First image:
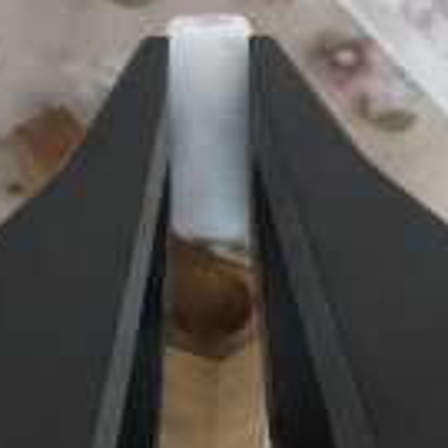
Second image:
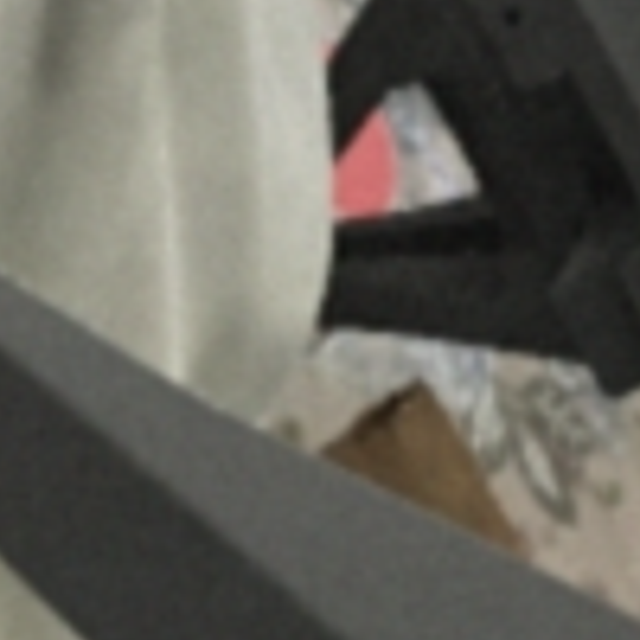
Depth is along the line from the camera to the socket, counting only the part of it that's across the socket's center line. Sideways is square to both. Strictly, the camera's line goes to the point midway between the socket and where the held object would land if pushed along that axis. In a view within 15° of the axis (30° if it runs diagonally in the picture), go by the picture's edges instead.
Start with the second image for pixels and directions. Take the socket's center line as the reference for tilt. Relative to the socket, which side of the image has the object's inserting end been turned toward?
Right
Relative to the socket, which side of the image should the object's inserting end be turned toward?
Left
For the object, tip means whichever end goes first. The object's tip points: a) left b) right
b
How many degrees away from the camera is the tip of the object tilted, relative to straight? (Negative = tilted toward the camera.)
-15°
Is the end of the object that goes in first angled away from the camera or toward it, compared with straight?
toward
